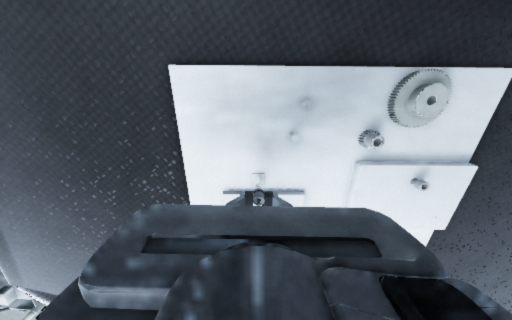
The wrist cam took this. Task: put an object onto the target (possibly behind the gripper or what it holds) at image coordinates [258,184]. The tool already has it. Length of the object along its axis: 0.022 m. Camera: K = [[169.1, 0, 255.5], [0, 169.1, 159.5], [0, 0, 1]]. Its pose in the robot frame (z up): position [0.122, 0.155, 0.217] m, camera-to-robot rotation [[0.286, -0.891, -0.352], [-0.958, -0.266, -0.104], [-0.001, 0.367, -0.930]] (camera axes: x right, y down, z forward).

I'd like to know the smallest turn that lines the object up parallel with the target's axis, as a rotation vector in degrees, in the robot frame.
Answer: [0, 4, 0]
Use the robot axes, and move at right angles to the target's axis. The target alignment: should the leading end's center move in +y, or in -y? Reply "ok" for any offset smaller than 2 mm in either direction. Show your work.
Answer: Move right ≈ -0.3 mm, along [0.31, -0.95, 0.00]
Move away from the camera ≈ -0.1 mm, along [-0.95, -0.31, 0.00]
y: -0.3 × -0.95 + -0.1 × -0.31 = 0.3 mm
=> ok
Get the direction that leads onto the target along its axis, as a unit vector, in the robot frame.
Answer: [0.00, 0.00, -1.00]
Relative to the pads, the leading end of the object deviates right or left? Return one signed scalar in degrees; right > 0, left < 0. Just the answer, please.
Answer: 0
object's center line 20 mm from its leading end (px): (258, 204)
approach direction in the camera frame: [0.00, -0.37, 0.93]
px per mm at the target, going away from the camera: 0.7
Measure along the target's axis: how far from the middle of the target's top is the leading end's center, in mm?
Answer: Hard to tell from this far: about 3 to 26 mm. A closer look would settle it.
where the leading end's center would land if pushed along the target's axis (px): (258, 185)
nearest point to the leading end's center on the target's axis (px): (258, 193)
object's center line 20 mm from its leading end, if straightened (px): (259, 203)
